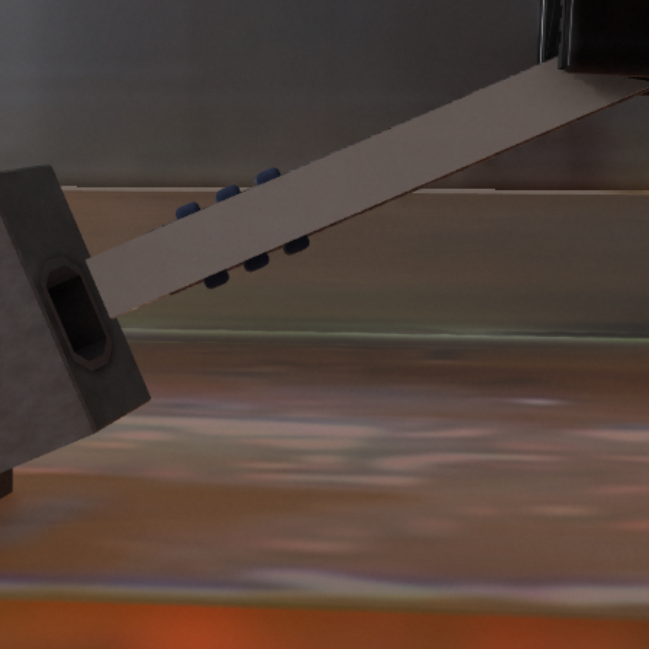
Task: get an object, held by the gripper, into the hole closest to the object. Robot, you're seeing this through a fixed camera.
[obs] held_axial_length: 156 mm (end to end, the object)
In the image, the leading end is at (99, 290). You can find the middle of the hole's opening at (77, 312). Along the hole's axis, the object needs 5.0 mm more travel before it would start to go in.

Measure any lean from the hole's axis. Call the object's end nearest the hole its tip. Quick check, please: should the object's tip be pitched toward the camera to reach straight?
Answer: No
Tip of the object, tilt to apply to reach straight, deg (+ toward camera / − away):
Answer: -14°
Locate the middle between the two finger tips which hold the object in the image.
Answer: (623, 79)
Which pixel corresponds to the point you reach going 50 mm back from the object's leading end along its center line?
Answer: (384, 167)
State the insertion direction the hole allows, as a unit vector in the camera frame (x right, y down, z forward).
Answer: [-0.89, 0.39, 0.24]
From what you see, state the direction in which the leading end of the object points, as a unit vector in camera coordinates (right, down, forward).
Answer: [-0.92, 0.39, 0.00]
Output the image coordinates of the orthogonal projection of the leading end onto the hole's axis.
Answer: (104, 300)
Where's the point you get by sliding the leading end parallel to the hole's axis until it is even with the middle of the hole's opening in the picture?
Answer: (72, 301)
